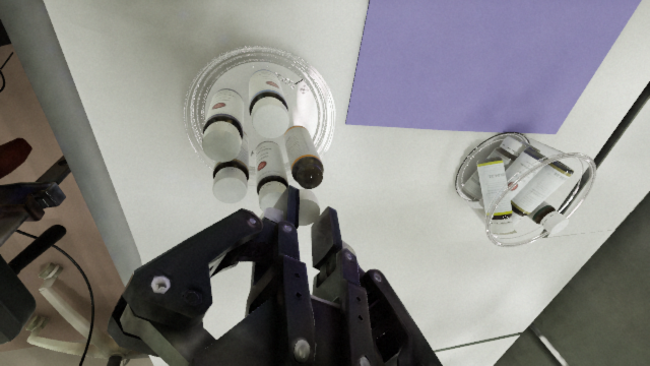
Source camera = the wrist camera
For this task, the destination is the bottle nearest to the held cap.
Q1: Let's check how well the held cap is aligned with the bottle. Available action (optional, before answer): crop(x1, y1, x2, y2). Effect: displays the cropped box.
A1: crop(240, 130, 350, 240)
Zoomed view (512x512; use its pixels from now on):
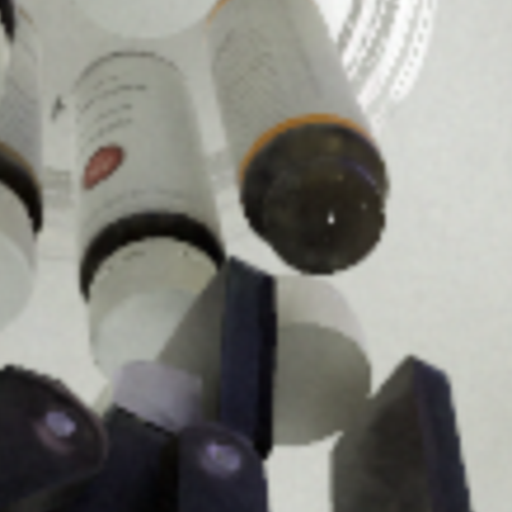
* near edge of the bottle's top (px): (314, 177)
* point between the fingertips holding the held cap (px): (301, 358)
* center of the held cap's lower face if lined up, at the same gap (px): (344, 280)
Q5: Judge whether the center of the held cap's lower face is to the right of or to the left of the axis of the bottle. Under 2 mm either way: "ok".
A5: left
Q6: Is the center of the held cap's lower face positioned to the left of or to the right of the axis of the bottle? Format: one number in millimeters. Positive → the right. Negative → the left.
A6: -10.2
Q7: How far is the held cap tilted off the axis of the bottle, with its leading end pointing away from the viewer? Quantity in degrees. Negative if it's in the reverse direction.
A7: +4.7
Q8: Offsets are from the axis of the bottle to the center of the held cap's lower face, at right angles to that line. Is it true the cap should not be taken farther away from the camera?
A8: Yes
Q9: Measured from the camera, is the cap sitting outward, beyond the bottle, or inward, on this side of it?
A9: Outward
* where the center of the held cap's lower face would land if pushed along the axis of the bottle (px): (272, 277)
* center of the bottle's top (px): (327, 226)
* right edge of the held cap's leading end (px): (354, 314)
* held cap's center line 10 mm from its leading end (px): (295, 373)
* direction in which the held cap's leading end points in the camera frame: [-0.19, -0.50, 0.85]
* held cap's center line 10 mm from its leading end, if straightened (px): (297, 377)
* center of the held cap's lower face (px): (286, 333)
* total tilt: 4.8°
